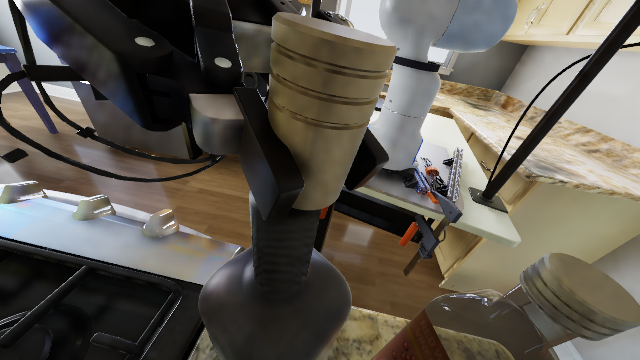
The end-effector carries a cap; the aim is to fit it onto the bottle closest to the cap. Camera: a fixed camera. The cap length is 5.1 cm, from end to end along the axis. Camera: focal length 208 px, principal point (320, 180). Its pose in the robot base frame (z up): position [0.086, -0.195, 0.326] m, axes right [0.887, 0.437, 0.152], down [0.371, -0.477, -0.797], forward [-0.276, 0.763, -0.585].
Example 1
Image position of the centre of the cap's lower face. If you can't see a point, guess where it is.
(304, 181)

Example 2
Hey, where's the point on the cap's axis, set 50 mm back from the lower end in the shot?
(336, 33)

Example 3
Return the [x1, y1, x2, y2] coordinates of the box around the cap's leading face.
[265, 159, 340, 210]

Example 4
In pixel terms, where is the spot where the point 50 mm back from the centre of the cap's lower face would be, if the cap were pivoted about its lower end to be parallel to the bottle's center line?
(324, 29)

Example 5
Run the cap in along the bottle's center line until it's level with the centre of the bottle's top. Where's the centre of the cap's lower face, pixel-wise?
(303, 189)

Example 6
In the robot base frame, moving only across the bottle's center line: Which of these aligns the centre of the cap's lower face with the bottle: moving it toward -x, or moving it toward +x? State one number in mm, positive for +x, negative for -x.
-3.5

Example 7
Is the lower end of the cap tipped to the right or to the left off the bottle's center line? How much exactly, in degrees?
left, 3.2°

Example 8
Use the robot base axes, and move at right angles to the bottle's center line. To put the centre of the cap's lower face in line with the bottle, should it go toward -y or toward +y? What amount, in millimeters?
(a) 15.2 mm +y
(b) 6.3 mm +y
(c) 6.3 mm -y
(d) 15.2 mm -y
c

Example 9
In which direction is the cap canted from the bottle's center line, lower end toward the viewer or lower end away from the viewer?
away

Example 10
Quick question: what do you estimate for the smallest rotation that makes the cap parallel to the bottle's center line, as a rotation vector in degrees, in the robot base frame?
[-3, -5, 0]

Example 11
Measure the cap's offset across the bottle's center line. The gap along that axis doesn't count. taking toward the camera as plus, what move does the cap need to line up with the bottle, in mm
+3.9 mm

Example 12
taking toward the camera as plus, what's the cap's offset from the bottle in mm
-3.9 mm
